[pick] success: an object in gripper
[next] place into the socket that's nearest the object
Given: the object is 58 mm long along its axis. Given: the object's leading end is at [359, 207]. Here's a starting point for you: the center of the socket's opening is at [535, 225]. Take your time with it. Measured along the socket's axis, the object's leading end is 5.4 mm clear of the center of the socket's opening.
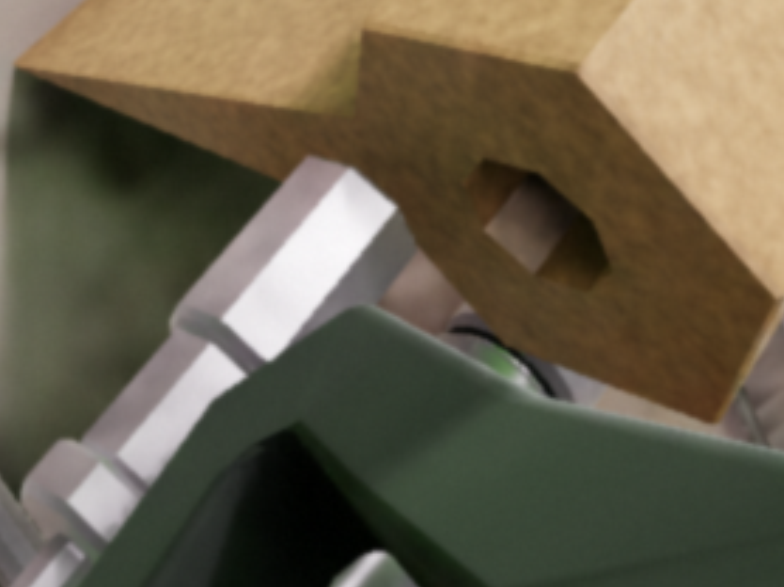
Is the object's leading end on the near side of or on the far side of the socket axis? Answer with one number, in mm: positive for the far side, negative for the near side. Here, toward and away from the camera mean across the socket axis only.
+7.3

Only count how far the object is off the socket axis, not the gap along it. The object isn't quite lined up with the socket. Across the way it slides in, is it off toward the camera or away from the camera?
away

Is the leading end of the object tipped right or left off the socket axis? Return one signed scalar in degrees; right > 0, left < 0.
-1
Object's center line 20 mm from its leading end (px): [202, 397]
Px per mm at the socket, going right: 13.4
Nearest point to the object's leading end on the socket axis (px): [497, 275]
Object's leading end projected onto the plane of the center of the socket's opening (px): [398, 162]
